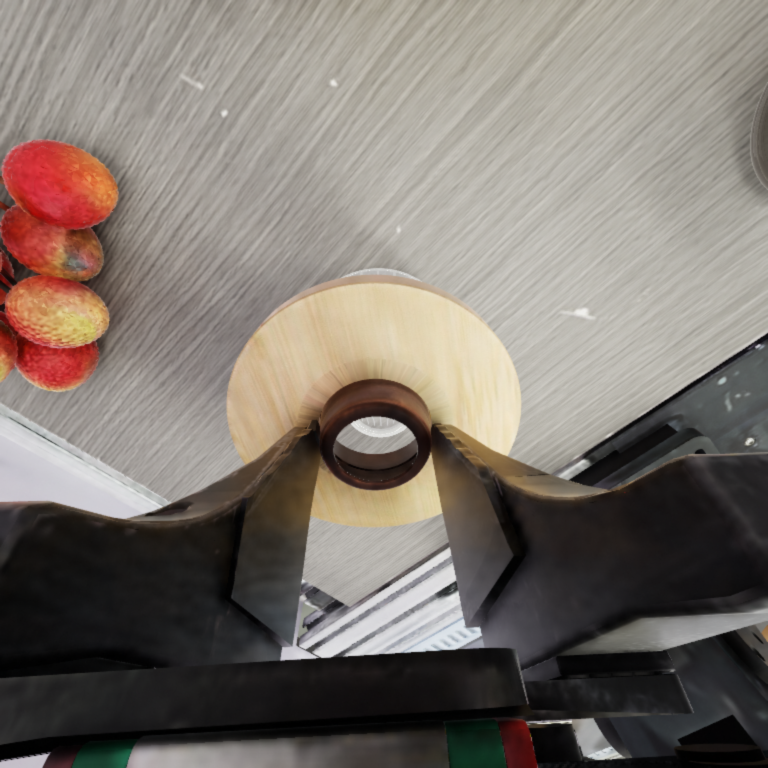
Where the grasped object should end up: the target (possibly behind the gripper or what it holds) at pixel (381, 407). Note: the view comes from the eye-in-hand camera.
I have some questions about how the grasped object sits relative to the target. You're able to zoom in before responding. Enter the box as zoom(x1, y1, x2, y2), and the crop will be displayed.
zoom(190, 170, 560, 540)
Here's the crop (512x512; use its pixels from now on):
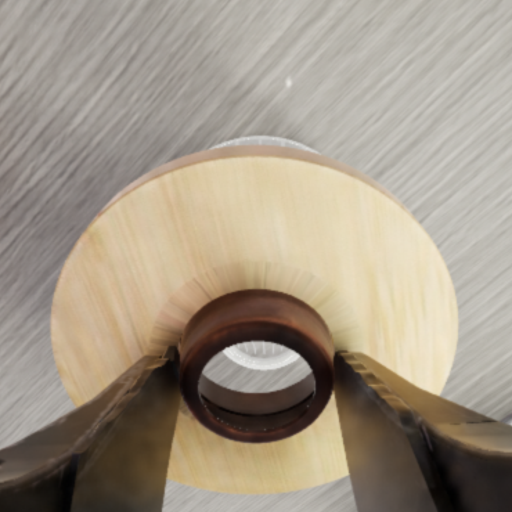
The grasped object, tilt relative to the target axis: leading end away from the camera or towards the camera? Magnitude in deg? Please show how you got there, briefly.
Leading end at (256, 335)
20 mm back along its center line: (257, 373)
If it were straight, that would be at (256, 371)
The difference has a component of 2.2 px away from the camera
At about 2.88 px/mm, that's 2.2 / 2.88 = 0.8 mm
Its tail end leans asin(0.8 / 20) = 2° that way, so its leading end points towards the camera
Final answer: 2° towards
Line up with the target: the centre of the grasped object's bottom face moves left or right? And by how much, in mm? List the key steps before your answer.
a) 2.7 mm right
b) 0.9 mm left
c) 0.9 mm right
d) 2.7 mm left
Leading end at (256, 335), target at (264, 329)
Gap along the axis ≈ 3.9 mm
Pushed straight on, it lands at (256, 329)
Its miss has a component of 8.1 px left
Scale that way ≈ 3.04 px/mm
Offset = 8.1 / 3.04 = 2.7 mm
Final answer: a
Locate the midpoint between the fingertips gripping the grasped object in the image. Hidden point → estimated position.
(255, 344)
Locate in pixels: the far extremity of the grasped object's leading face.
(260, 468)
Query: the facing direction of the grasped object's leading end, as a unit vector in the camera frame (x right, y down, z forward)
[-0.03, -0.48, 0.88]
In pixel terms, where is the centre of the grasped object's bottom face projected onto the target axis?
(264, 335)
